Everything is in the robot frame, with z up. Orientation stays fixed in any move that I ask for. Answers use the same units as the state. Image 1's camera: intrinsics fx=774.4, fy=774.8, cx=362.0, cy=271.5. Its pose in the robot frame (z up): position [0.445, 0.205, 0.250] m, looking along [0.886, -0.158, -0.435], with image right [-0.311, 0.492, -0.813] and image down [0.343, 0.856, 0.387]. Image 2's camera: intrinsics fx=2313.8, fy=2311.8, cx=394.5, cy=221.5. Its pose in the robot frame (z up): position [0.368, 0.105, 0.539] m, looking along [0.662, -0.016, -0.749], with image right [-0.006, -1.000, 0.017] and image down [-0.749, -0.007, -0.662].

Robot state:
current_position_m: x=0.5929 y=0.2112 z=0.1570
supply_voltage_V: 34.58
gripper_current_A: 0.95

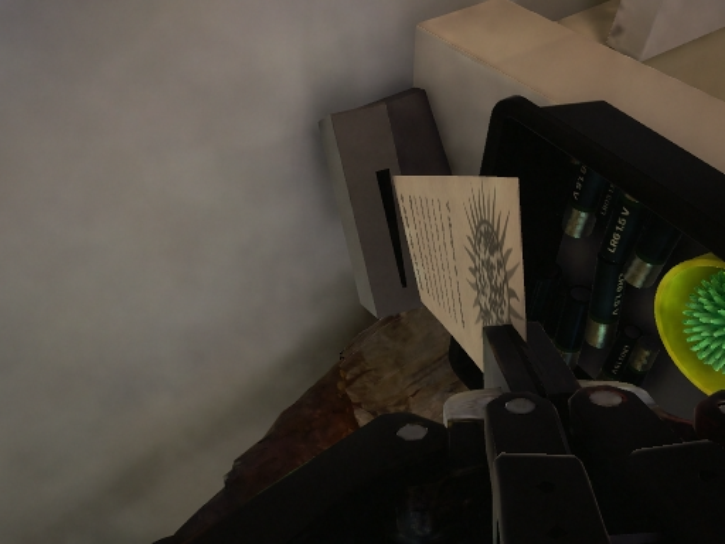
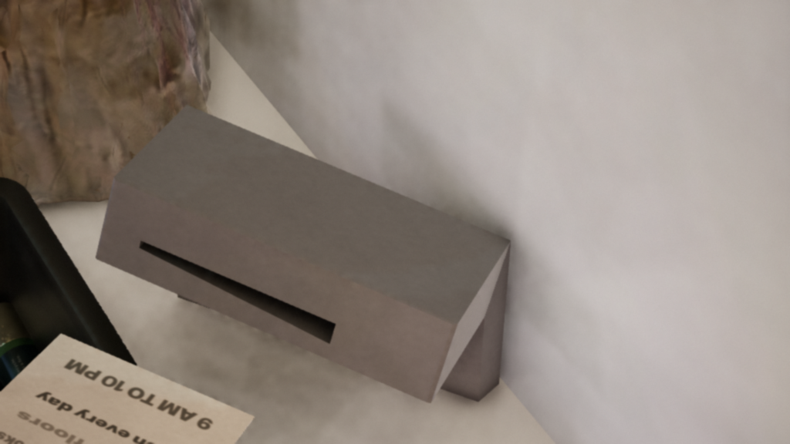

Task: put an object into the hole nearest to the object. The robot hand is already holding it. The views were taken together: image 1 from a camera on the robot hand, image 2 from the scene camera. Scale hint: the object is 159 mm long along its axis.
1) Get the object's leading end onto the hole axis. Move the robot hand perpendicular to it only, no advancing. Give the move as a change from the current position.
x=-0.0010 y=0.0020 z=-0.0048
